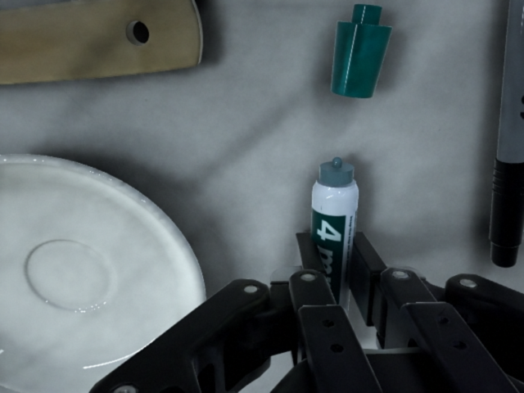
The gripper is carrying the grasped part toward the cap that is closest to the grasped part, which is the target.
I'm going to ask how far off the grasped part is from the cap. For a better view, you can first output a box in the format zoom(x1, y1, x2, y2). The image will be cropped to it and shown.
zoom(200, 50, 460, 310)
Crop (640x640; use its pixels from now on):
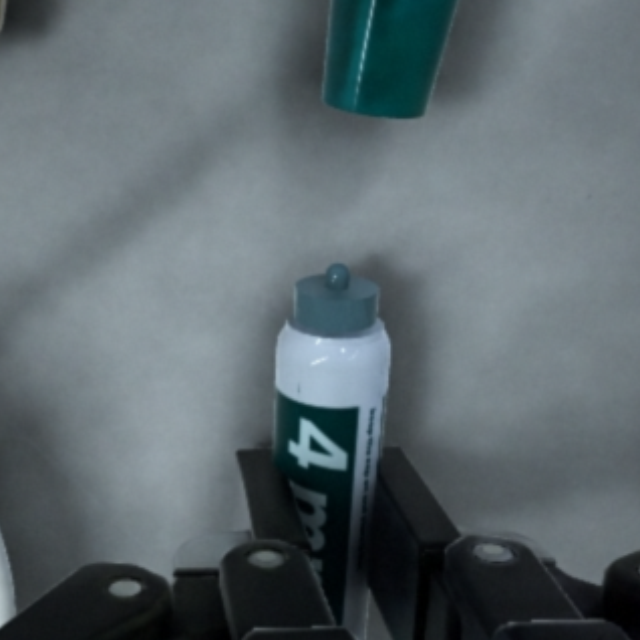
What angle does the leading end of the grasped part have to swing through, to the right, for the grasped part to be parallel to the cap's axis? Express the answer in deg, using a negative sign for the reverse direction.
7
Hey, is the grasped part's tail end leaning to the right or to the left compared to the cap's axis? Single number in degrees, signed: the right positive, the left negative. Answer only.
7
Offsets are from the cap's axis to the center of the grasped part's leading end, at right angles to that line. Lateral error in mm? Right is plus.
-0.8 mm
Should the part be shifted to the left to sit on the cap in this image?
No
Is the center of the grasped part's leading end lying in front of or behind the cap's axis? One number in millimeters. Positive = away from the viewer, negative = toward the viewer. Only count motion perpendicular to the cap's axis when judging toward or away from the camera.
-1.7
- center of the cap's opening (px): (373, 107)
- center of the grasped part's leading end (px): (338, 263)
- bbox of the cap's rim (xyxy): [326, 97, 420, 118]
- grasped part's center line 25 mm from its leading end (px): (328, 413)
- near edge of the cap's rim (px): (371, 115)
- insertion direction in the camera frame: [0.10, -0.90, -0.42]
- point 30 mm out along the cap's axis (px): (336, 303)
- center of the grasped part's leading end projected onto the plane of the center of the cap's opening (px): (367, 108)
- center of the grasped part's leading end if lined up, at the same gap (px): (344, 260)
